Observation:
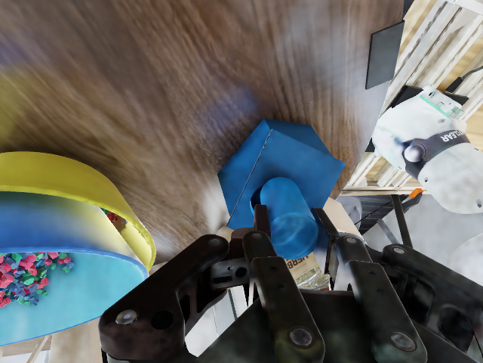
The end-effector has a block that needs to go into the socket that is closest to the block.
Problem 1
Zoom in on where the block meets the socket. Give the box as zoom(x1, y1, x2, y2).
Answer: zoom(210, 130, 330, 250)
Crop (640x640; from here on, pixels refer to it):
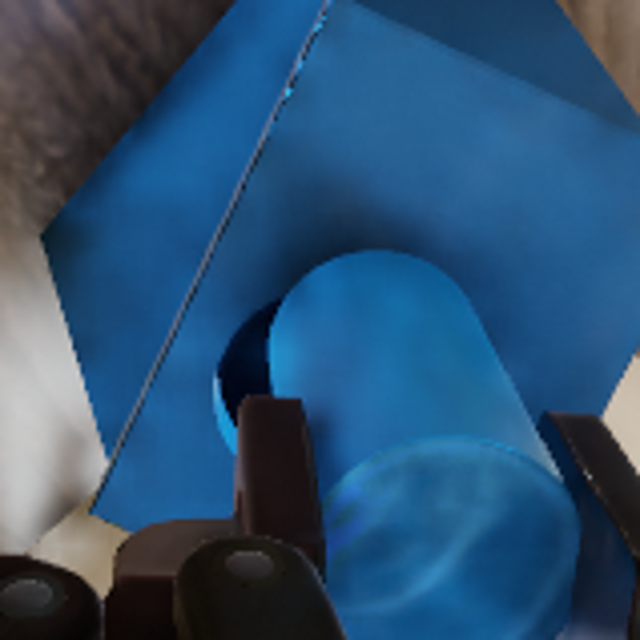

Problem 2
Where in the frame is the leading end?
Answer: (373, 348)

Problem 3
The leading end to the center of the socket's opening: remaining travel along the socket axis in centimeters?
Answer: Can't tell exactly when looking along the axis: probably 0.00 to 1.50 cm. A look from the side would settle it.

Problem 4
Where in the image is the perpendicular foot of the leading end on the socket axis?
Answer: (322, 404)

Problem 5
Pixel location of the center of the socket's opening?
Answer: (321, 395)

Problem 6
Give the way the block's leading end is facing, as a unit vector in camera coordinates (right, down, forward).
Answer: [0.01, -0.32, 0.95]

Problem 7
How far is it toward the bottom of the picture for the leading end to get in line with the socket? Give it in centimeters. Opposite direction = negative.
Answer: 0.80

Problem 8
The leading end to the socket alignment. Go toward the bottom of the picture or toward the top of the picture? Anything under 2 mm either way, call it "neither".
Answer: down

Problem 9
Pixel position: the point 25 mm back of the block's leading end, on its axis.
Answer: (396, 423)

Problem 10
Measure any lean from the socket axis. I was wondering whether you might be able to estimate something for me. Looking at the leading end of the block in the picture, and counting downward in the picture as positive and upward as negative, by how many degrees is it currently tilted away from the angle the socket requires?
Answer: -11°

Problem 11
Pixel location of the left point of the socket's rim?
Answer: (214, 394)

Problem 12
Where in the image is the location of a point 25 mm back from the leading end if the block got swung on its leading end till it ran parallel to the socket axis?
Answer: (388, 387)

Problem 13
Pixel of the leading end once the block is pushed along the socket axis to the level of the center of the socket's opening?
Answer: (370, 341)
